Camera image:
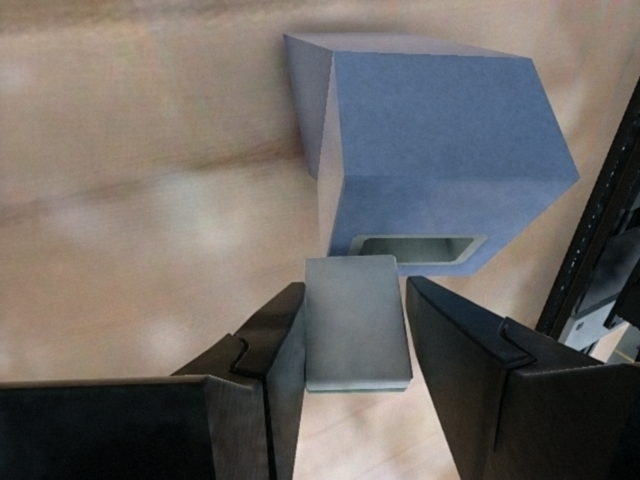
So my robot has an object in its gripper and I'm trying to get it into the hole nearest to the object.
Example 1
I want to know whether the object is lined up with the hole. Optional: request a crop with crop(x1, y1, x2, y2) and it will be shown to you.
crop(160, 60, 550, 450)
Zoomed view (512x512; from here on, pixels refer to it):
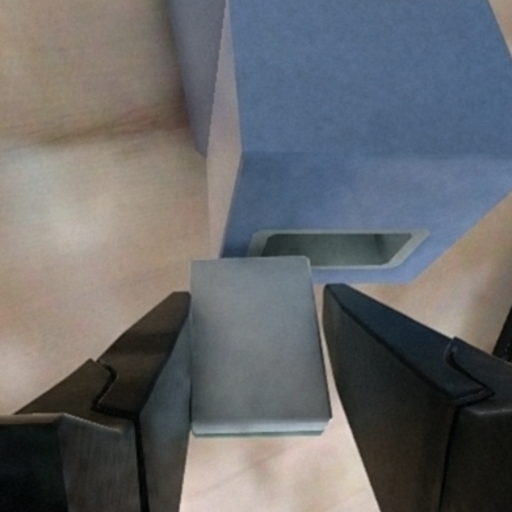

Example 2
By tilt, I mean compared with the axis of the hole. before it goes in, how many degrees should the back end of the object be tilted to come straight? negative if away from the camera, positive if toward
-8°

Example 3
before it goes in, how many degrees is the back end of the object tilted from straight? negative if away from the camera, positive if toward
+8°

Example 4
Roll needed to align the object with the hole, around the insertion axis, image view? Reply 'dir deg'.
cw 5

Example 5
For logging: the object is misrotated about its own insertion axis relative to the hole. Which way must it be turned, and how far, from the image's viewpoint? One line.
clockwise 5 degrees

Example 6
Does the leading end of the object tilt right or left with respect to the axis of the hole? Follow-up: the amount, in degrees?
0°

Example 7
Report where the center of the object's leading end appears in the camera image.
[248, 268]

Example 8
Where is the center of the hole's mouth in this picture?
[332, 250]

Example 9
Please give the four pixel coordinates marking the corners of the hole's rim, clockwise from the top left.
[269, 233], [415, 233], [385, 265], [256, 266]

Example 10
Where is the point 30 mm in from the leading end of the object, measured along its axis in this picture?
[258, 408]

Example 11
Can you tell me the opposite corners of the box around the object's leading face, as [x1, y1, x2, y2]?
[188, 253, 309, 282]

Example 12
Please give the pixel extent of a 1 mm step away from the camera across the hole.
1.9

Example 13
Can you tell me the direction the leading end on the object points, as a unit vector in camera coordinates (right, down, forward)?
[-0.02, -0.83, 0.56]

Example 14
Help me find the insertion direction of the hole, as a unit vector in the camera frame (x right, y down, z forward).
[-0.04, -0.89, 0.45]

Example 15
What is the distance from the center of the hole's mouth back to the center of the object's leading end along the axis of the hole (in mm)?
2.7 mm

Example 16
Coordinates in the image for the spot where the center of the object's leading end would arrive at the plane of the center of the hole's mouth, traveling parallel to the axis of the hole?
[247, 257]
